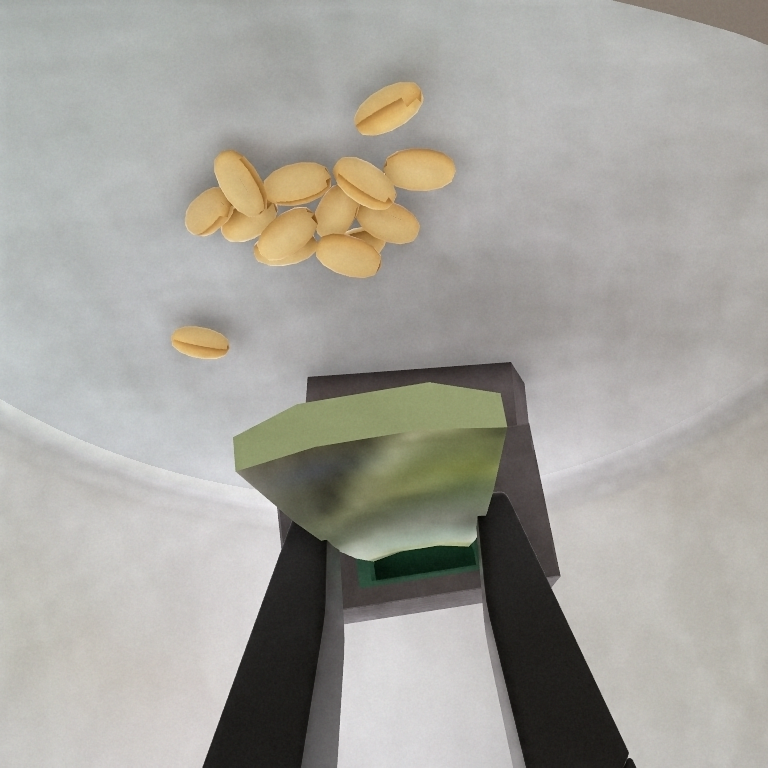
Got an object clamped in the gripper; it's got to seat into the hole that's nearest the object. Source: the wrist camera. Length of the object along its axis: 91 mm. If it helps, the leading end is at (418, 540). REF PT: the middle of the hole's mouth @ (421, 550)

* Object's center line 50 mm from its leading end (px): (400, 492)
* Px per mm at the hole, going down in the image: 5.2
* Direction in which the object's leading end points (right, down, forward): [0.08, 0.29, 0.95]
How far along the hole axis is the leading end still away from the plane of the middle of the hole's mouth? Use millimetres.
Unclear when looking along the axis: about 2 to 20 mm. A side view would help.
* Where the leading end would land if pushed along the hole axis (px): (422, 550)
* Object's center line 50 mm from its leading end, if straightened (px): (399, 478)
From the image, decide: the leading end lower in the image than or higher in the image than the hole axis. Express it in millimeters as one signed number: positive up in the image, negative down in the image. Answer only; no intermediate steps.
0
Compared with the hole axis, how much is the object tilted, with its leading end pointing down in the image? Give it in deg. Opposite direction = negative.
-2
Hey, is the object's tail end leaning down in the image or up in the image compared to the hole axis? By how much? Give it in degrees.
Down, 2°
